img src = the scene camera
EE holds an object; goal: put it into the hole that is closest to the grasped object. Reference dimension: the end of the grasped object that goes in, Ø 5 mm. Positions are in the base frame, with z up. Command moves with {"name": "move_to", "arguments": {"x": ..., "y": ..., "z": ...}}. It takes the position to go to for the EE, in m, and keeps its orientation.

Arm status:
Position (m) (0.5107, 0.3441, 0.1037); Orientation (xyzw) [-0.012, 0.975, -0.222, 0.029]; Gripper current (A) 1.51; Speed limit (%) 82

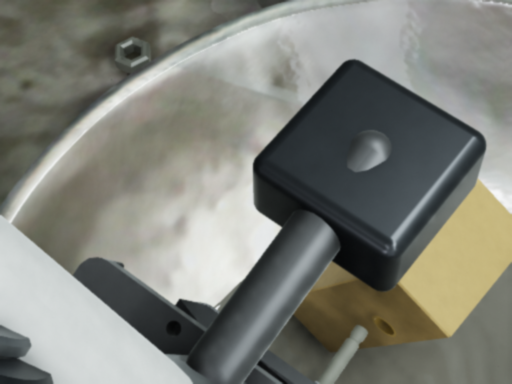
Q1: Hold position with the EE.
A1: {"name": "move_to", "arguments": {"x": 0.5107, "y": 0.3441, "z": 0.1037}}

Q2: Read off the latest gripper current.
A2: 1.51 A
